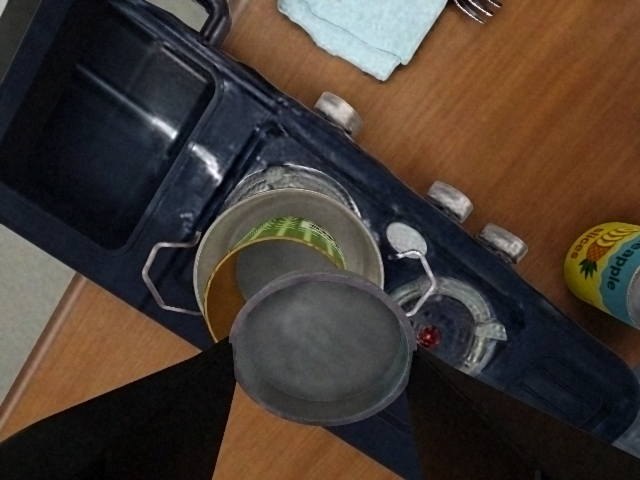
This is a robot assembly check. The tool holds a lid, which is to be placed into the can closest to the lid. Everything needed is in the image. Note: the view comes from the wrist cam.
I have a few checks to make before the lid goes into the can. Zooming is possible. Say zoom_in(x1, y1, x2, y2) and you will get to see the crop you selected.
zoom_in(100, 110, 470, 480)
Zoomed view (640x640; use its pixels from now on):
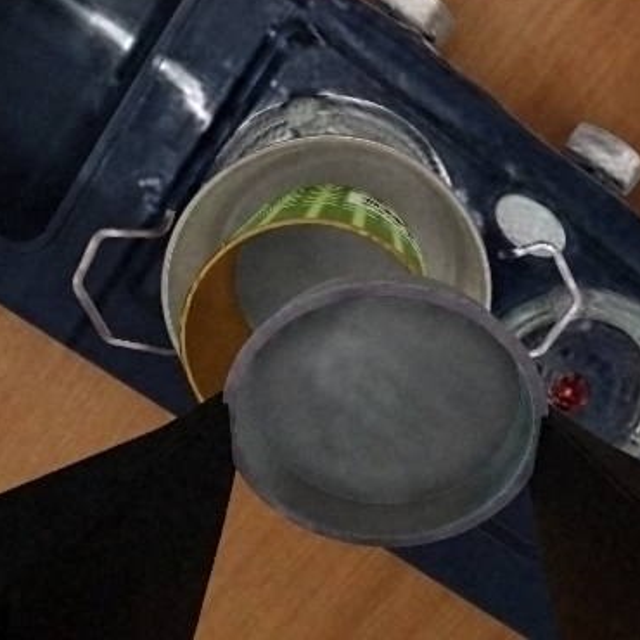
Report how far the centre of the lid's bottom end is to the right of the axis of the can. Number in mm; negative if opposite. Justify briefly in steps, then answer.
Leading end at (384, 393), can at (311, 346)
Gap along the axis ≈ 15.2 mm
Pushed straight in, it lands at (383, 361)
Its miss has a component of 73.9 px to the right
Scale that way ≈ 4.18 px/mm
Offset = 73.9 / 4.18 = 17.7 mm
Answer: 17.7
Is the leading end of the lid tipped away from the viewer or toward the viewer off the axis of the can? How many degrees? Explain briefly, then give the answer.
If it were straight, the lid would be seen about 30° from end-on
It's seen about 38° from end-on
Its rear end leans 38 - 30 = 8° away from the viewer, so its leading end points toward the viewer
Answer: Toward, 8°
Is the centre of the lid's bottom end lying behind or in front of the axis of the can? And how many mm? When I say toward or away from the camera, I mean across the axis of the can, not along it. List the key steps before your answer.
Leading end at (384, 393), can at (311, 346)
Gap along the axis ≈ 15.2 mm
Pushed straight in, it lands at (383, 361)
Its miss has a component of 5.5 px away from the viewer
Scale that way ≈ 3.86 px/mm
Offset = 5.5 / 3.86 = 1.4 mm
Answer: Behind, 1.4 mm
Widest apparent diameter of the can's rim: 253 px
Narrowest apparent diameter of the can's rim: 233 px
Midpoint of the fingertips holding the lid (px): (389, 418)
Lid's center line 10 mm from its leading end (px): (383, 426)
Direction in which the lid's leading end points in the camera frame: [0.02, -0.36, 0.93]
